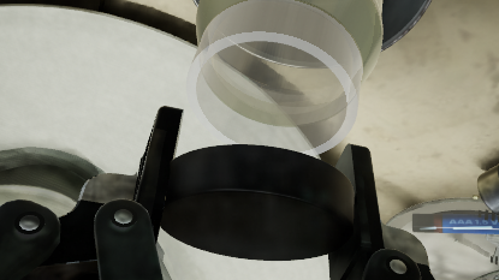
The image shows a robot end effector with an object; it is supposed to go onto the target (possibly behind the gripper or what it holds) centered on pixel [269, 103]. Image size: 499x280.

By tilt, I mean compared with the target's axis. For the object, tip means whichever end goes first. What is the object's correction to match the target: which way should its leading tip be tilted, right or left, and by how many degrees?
Right, 9 degrees
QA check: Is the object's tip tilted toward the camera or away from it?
The tip is tilted 11° toward the camera.
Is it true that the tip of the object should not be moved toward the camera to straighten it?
Yes
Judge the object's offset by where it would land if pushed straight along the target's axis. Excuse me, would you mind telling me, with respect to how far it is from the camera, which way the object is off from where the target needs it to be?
Too far from the camera
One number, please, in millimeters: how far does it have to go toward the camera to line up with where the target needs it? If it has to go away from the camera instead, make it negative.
+25.6 mm
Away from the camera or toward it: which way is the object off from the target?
away
